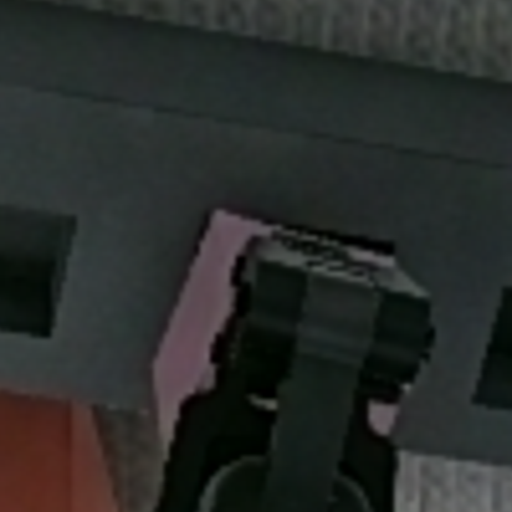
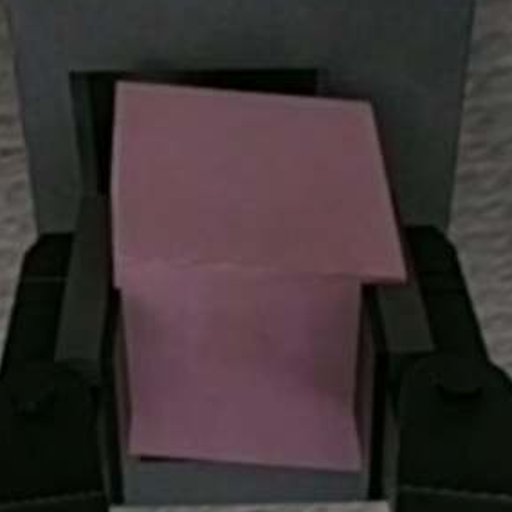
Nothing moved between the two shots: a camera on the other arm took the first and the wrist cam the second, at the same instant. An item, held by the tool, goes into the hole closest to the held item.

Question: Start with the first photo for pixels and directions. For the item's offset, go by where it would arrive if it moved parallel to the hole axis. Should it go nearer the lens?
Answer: No
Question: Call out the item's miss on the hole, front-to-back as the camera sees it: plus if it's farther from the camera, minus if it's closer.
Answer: -5.0 mm
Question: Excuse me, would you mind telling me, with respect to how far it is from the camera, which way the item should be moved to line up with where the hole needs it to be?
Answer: Farther from the camera
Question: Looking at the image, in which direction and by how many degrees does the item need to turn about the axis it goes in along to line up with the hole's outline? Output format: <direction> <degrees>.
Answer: counterclockwise 7
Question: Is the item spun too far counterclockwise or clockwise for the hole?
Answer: Clockwise
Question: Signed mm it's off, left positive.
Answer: 1.1 mm
